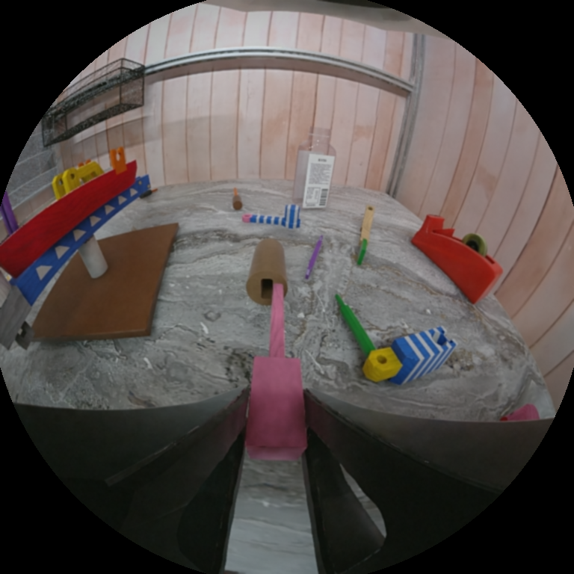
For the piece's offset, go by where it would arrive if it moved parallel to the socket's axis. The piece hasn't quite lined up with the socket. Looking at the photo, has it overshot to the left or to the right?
It has overshot to the right.
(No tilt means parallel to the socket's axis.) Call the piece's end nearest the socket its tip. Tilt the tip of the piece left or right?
Left
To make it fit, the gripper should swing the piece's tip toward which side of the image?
Left
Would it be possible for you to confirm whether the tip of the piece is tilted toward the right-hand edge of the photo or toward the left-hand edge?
It is tilted toward the right-hand edge.
